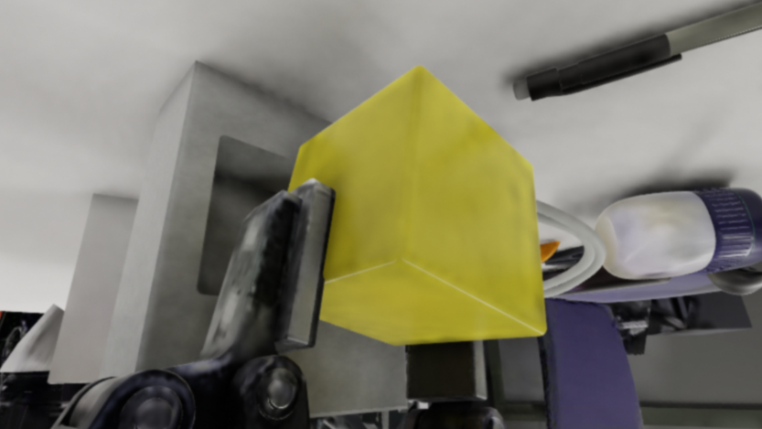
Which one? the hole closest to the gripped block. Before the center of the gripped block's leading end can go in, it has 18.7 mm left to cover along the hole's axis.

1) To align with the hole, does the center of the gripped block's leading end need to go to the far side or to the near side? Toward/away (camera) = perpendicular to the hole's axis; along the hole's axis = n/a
near side

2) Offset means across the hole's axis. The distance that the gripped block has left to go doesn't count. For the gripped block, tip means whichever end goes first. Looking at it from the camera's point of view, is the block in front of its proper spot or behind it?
behind

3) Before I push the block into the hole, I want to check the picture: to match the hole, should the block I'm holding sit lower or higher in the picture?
higher

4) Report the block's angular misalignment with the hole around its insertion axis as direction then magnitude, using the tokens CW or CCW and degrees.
CW 12
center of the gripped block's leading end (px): [346, 246]
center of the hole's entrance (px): [284, 225]
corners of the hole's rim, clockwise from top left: [220, 133], [344, 178], [343, 309], [195, 293]
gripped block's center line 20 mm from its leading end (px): [392, 230]
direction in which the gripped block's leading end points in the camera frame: [-0.66, 0.30, 0.69]
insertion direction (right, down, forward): [-0.66, 0.29, 0.69]
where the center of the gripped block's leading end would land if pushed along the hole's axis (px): [311, 257]
